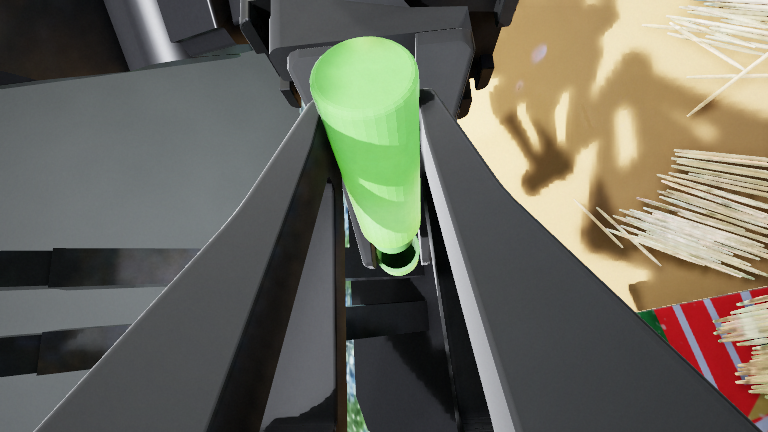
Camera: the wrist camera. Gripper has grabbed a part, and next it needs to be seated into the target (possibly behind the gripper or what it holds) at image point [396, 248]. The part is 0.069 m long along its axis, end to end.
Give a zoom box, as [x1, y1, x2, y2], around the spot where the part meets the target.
[290, 90, 460, 260]
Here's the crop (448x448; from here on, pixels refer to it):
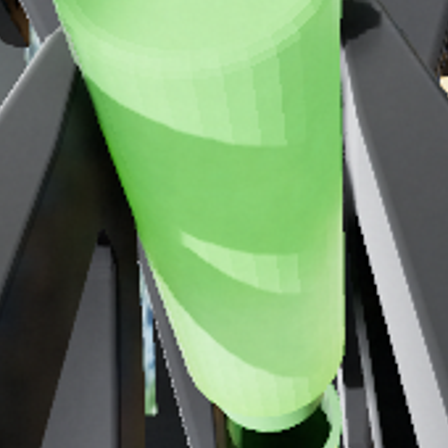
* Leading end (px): (269, 377)

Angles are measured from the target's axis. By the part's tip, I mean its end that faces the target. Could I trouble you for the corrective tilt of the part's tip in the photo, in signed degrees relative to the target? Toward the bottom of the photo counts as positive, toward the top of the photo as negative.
-14°

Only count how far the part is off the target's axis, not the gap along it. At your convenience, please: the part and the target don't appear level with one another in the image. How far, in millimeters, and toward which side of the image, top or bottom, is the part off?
Toward the top, 1.8 mm

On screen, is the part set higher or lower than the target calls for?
higher
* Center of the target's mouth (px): (280, 418)
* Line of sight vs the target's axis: 8°
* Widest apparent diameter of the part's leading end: 115 px
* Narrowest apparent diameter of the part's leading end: 105 px
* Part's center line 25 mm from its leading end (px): (252, 281)
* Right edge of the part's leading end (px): (327, 376)

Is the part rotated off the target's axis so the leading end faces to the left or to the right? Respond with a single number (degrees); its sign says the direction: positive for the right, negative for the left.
1
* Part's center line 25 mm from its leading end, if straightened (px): (257, 334)
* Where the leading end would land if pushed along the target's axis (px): (277, 406)
